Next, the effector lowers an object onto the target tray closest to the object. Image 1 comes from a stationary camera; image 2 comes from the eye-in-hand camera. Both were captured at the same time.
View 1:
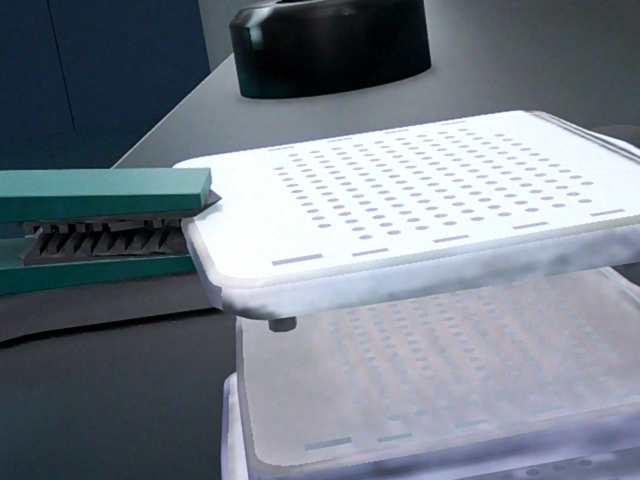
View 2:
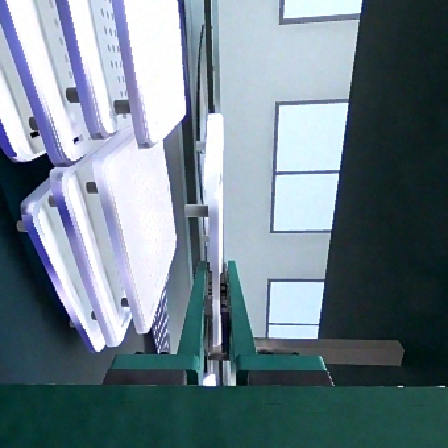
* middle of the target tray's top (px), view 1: (456, 340)
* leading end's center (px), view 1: (411, 244)
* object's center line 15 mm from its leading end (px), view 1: (406, 189)
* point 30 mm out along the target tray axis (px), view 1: (443, 235)
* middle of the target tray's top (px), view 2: (154, 218)
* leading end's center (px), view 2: (195, 228)
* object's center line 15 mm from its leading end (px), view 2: (217, 229)
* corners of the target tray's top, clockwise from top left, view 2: (103, 161), (160, 114), (177, 245), (147, 341)
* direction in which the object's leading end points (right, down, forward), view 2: [-1.00, -0.01, 0.04]
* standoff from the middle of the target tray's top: 30.0 mm
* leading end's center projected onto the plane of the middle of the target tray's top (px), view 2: (152, 229)
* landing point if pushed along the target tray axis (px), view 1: (425, 350)

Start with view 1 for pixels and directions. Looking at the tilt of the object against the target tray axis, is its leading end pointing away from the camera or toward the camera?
away

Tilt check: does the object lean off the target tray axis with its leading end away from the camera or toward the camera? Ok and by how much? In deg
away, 2°

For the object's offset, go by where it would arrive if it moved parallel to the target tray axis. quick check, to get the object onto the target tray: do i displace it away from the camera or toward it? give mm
away from the camera, 4.6 mm

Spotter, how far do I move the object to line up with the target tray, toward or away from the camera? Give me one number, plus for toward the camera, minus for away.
-4.6 mm

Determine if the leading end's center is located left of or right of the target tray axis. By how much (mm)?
left, 8.8 mm

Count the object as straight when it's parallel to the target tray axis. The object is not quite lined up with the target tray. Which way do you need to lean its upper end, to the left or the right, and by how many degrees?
To the left, 3°

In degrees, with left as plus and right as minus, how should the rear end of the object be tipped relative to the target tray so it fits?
+3°
